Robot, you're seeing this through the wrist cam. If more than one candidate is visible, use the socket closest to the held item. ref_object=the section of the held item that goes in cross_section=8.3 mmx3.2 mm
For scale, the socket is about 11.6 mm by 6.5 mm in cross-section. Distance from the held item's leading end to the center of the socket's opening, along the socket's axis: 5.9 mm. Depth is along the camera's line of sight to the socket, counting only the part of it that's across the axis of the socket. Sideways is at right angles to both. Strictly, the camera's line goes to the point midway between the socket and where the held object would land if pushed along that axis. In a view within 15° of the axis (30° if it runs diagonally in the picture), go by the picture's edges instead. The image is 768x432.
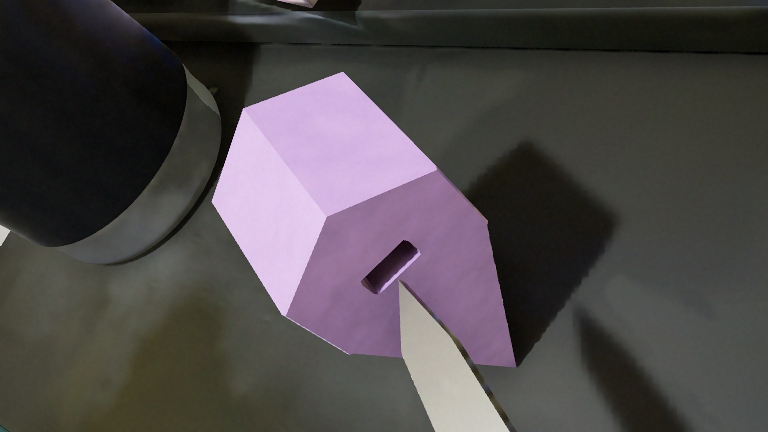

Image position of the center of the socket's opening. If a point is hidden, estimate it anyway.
(390, 267)

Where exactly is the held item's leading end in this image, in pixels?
(402, 280)

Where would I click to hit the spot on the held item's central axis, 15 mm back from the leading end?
(431, 350)

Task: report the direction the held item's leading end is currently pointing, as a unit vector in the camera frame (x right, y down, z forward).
[-0.31, -0.71, 0.63]

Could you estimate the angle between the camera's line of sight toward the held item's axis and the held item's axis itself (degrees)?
56

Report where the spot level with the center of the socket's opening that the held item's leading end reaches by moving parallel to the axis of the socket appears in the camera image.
(385, 260)

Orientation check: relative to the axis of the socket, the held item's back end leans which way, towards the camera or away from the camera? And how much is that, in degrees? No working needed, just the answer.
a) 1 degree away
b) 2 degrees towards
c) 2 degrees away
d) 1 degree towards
c

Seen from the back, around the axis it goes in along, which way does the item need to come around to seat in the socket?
Clockwise

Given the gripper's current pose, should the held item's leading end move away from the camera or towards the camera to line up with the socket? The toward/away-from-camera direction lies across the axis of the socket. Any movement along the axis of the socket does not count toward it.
Away

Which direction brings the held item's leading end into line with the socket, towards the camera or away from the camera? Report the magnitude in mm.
2.5 mm away
